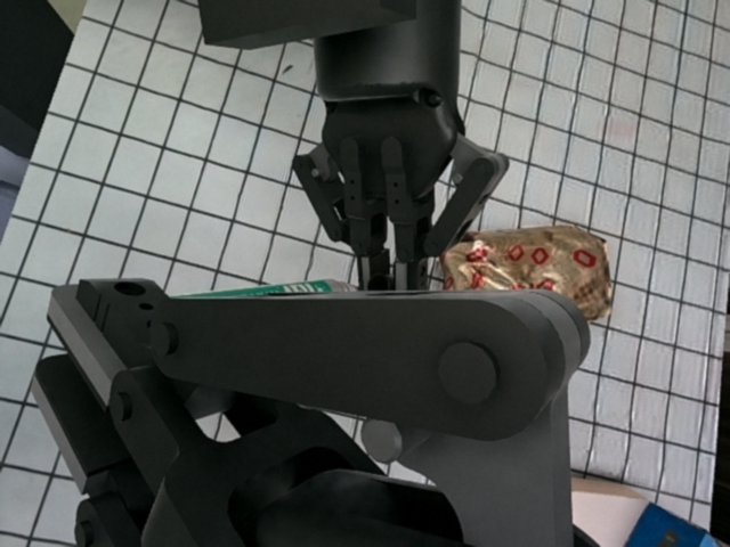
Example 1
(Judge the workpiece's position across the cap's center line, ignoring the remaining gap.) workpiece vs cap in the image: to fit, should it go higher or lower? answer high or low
high

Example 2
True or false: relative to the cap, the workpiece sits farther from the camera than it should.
False

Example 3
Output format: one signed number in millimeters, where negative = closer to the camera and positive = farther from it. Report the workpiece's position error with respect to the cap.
-6.0
